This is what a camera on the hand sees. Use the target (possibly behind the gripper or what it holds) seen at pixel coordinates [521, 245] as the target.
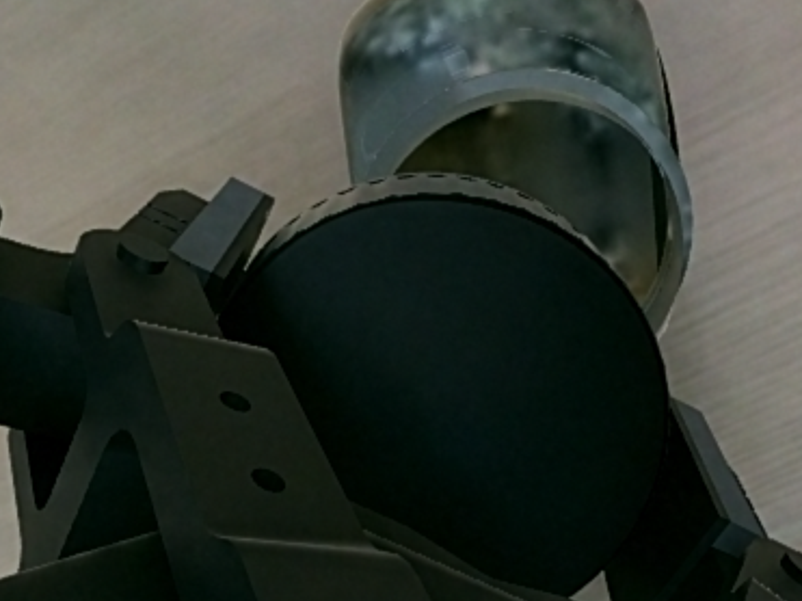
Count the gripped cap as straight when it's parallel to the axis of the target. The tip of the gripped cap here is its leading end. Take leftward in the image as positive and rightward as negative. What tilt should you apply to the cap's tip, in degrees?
-4°
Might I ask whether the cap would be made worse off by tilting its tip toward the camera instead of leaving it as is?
No
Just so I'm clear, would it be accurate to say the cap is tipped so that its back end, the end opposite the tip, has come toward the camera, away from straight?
Yes
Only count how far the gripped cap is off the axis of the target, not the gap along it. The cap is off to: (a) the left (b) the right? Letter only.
a
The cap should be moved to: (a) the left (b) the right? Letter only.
b
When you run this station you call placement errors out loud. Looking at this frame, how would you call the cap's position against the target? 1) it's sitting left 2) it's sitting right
1
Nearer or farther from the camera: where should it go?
nearer
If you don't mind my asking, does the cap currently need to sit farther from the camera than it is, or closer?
closer
